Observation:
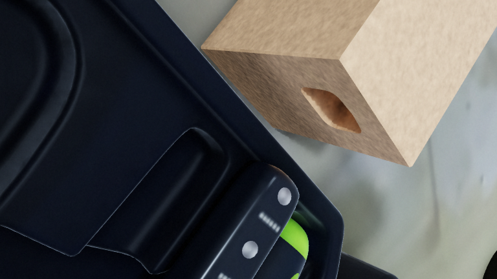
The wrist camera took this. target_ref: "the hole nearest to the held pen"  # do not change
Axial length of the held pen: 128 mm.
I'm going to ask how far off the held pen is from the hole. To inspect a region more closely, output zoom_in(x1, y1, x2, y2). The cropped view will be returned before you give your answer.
zoom_in(160, 19, 420, 279)
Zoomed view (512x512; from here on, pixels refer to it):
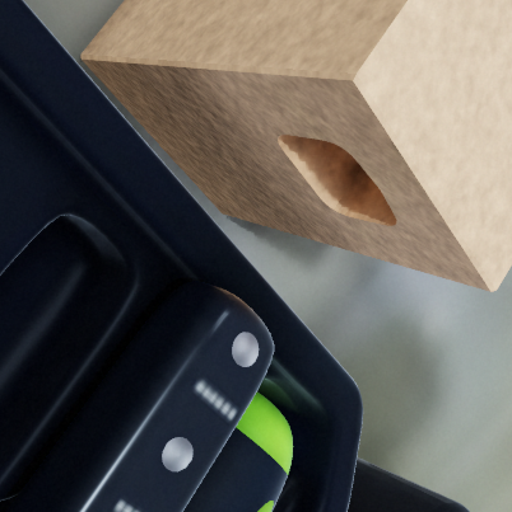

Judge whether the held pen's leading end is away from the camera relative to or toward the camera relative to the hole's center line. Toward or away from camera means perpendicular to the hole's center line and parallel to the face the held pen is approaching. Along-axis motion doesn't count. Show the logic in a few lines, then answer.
Leading end at (238, 302), hole at (338, 181)
Gap along the axis ≈ 20.1 mm
Pushed straight in, it lands at (322, 179)
Its miss has a component of 7.2 px away from the camera
Scale that way ≈ 2.9 px/mm
Offset = 7.2 / 2.9 = 2.5 mm
Answer: away
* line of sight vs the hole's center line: 68 degrees
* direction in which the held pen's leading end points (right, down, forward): [0.56, -0.80, 0.22]
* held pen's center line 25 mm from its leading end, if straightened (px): (123, 469)
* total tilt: 1 degree
